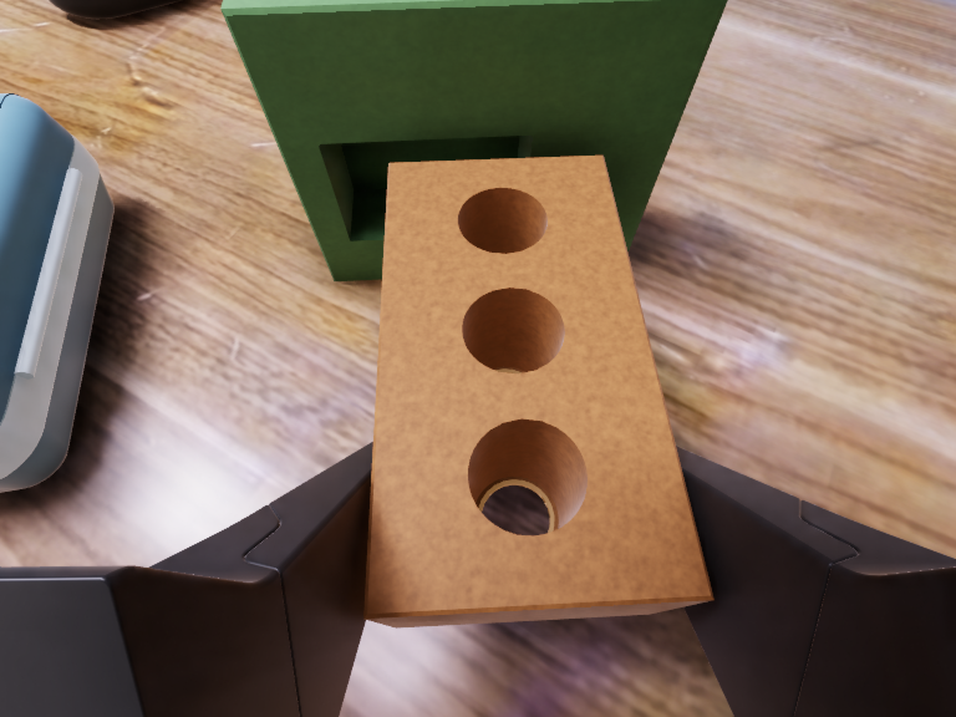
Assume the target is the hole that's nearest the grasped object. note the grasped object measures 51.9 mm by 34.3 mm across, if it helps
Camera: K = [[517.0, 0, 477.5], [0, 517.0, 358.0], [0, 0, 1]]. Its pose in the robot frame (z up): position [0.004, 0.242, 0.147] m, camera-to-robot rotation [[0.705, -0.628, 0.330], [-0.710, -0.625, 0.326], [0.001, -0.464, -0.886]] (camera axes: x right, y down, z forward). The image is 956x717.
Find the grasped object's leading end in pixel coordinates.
(494, 210)
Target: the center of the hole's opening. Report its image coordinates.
(431, 193)
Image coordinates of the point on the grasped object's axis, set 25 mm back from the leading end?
(501, 284)
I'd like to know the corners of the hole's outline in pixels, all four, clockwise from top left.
(318, 144), (532, 135), (522, 232), (350, 241)
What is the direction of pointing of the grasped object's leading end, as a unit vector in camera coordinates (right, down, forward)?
[-0.05, -0.87, 0.49]
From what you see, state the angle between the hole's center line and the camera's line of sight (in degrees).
45
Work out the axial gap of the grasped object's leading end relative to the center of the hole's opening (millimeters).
10.6
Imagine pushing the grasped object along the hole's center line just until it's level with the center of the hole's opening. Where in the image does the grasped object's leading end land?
(491, 181)
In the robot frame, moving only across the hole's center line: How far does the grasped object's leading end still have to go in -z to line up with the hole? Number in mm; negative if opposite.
3.5
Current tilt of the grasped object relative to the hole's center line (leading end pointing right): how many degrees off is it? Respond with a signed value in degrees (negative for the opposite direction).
1
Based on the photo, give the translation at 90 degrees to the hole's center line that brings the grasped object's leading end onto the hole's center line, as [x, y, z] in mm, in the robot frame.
[-12.6, 11.3, -3.5]
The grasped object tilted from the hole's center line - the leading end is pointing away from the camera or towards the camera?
Away
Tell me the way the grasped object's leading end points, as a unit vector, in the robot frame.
[0.67, 0.74, -0.03]
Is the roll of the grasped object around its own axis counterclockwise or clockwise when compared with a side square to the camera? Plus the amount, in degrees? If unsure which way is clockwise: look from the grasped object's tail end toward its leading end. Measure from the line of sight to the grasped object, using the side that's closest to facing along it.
5° clockwise
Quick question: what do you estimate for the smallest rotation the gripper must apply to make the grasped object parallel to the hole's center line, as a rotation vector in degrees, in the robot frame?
[1, -1, 1]
